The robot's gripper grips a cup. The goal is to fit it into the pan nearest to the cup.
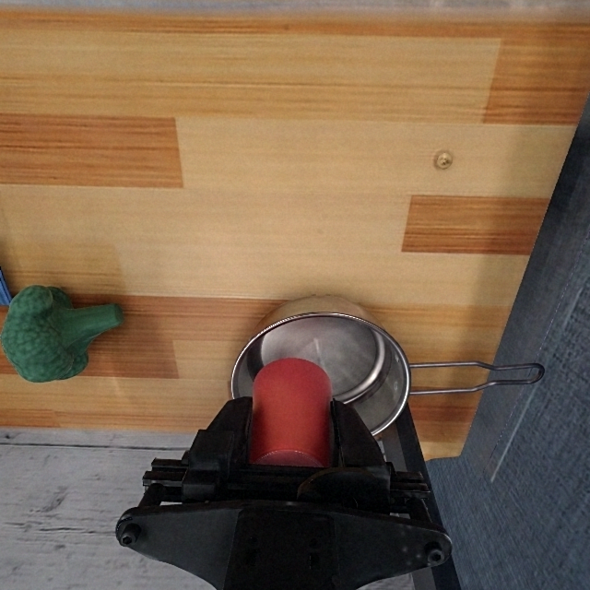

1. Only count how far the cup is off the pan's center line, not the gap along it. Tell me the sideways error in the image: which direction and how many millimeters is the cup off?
Left, 14.9 mm
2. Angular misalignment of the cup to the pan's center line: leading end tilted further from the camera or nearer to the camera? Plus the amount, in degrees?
further, 2 degrees
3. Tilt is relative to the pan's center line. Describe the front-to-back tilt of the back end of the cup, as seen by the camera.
Leaning toward the camera
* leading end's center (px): [292, 389]
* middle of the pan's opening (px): [320, 388]
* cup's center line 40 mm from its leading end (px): [289, 452]
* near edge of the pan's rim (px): [321, 317]
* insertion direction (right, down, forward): [0.02, -0.48, 0.88]
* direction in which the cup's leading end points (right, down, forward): [0.03, -0.45, 0.90]
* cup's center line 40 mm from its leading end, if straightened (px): [290, 454]
